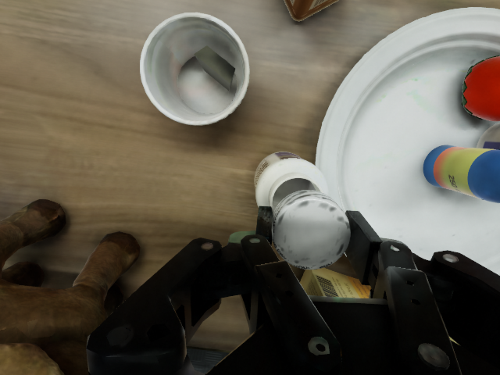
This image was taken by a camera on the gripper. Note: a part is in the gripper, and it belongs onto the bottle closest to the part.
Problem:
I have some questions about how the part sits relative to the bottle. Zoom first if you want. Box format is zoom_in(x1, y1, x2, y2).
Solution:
zoom_in(210, 150, 370, 310)
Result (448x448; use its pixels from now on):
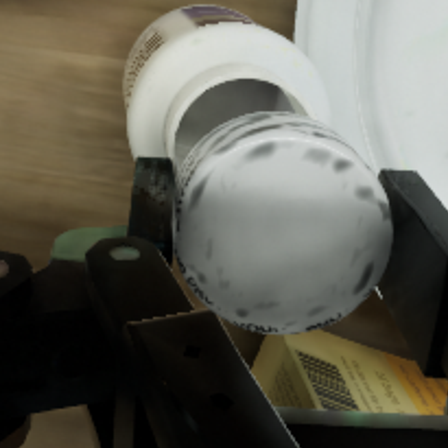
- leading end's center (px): (270, 204)
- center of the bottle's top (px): (244, 148)
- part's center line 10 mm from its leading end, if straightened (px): (280, 220)
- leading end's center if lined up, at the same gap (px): (249, 155)
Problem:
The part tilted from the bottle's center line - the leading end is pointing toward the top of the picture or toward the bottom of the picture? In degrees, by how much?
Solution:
2° up
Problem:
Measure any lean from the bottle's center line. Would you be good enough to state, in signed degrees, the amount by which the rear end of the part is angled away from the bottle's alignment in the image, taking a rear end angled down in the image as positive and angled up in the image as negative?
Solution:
+2°
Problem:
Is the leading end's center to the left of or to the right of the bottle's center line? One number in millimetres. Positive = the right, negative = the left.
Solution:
4.5
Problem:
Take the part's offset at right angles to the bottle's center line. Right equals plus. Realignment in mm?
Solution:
-4.5 mm
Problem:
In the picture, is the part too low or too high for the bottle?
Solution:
It's too low in the picture.
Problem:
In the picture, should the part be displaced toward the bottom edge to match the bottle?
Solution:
No
